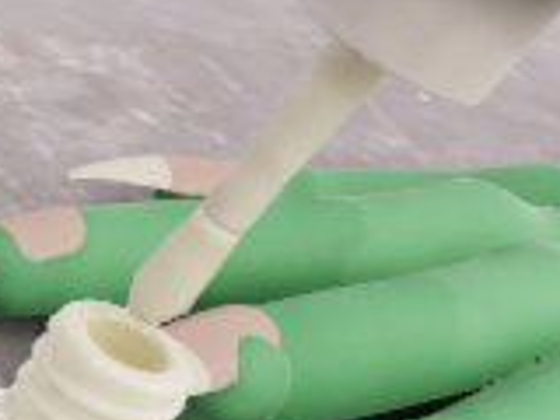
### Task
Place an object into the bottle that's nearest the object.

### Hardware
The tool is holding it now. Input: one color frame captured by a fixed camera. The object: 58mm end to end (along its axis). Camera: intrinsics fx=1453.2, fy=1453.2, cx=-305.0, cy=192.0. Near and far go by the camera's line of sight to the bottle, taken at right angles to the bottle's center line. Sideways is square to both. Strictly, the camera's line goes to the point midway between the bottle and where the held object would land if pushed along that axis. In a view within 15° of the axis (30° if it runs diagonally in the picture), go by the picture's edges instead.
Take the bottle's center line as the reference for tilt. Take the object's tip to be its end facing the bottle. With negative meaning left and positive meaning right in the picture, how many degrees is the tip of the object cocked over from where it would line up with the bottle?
-5°
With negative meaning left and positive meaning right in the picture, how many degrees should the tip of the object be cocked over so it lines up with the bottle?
5°
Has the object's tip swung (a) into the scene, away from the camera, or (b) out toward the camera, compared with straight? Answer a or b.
b
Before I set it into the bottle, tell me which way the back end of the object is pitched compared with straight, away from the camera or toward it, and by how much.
Away from the camera by 3°
